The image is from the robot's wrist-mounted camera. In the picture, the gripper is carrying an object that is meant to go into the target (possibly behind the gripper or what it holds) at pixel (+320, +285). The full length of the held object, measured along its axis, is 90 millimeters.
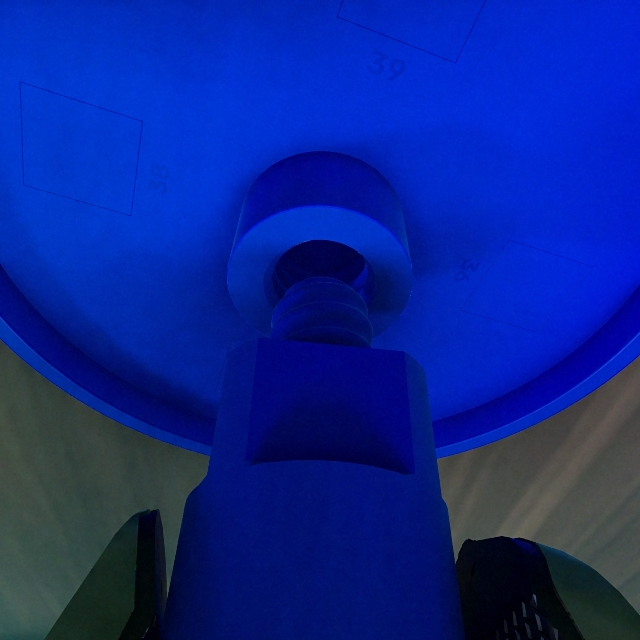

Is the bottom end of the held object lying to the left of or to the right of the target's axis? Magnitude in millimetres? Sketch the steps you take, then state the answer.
Leading end at (321, 301), target at (320, 285)
Gap along the axis ≈ 5.8 mm
Pushed straight in, it lands at (322, 285)
Its miss has a component of 1.7 px right
Scale that way ≈ 4.27 px/mm
Offset = 1.7 / 4.27 = 0.4 mm
So: Right, 0.4 mm
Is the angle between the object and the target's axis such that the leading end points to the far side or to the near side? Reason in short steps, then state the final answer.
If it were straight, the object would be seen about 41° from end-on
It's seen about 47° from end-on
Its rear end leans 47 - 41 = 6° to the far side, so its leading end points to the near side
So: Near side
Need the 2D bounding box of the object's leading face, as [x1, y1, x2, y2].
[282, 273, 360, 326]
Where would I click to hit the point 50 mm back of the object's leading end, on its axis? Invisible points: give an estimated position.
(315, 523)
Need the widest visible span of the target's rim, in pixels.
111 px
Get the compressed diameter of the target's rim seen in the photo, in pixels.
86 px
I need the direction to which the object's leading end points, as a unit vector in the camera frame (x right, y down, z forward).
[0.02, -0.76, 0.65]
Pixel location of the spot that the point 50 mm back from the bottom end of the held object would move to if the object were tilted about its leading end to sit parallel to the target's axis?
(315, 508)
